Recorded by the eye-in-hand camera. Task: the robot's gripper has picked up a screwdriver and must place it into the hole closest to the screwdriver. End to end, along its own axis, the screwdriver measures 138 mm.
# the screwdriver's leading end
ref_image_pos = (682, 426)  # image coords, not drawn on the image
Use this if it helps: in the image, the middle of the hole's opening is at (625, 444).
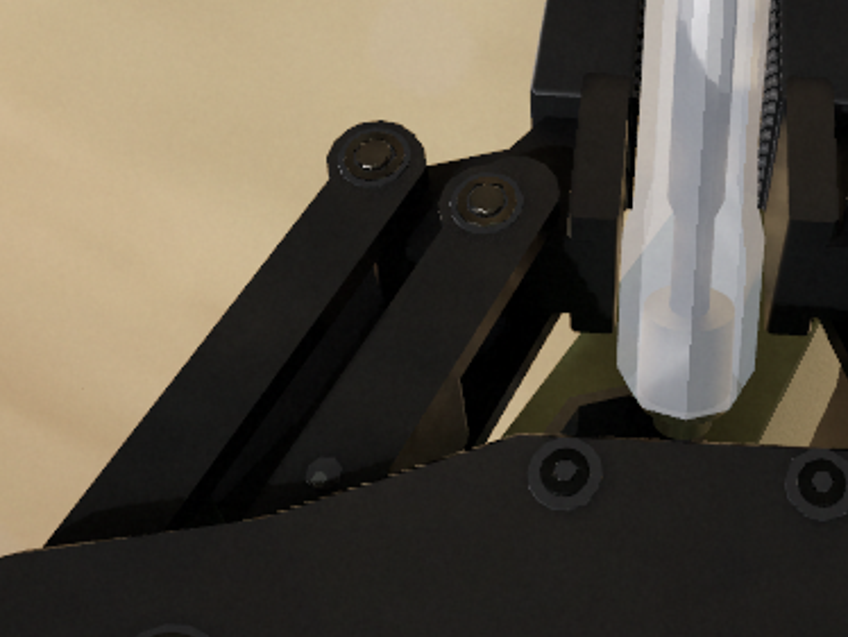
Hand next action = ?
Tilt the screwdriver's rear end 3° right and 8° toward the camera, pivoting on its leading end. Shift the screwdriver 5.6 mm left and 2.2 mm away from the camera. Then push it straight in.
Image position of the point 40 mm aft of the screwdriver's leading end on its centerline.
(704, 64)
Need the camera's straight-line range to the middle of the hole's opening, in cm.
15.3 cm
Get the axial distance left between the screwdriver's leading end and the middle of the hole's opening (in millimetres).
5.5 mm
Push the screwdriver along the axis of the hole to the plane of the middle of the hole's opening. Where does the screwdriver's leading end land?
(676, 465)
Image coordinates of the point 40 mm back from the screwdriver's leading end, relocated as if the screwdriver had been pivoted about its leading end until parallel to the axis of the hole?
(727, 92)
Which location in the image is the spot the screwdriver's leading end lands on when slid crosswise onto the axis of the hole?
(630, 404)
